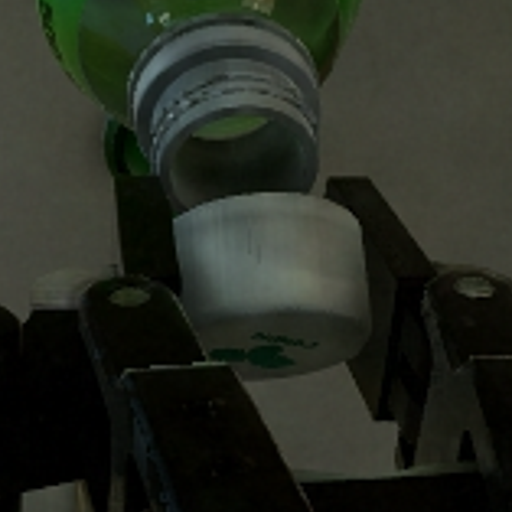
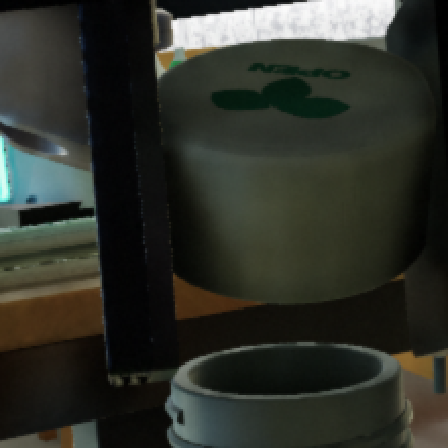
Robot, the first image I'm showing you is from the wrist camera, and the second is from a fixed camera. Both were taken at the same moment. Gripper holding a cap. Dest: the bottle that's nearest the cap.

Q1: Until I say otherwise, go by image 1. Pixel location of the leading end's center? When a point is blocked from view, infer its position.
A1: [258, 237]
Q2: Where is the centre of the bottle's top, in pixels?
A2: [239, 171]
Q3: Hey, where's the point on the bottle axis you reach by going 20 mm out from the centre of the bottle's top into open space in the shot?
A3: [255, 262]
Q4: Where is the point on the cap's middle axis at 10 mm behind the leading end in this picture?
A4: [263, 301]
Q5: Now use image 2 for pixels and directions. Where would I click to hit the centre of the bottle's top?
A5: [284, 369]
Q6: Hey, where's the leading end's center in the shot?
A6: [285, 234]
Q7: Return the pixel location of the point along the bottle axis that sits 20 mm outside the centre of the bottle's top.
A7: [274, 190]
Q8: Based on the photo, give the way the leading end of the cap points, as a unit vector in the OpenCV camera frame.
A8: [0.11, 0.83, 0.55]
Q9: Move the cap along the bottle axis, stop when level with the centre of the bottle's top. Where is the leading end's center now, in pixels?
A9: [293, 367]
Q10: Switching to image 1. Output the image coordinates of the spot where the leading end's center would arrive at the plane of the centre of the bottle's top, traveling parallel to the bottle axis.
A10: [245, 170]
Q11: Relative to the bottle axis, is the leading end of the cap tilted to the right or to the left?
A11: Right
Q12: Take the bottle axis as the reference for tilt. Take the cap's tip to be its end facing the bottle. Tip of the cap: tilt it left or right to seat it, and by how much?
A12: Left by 5°
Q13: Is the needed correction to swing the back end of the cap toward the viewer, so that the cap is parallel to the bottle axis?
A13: Yes
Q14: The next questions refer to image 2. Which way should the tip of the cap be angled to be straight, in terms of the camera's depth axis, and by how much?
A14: Toward the camera, 22°
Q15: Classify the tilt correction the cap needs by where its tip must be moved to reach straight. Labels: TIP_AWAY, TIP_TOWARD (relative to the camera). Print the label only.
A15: TIP_TOWARD
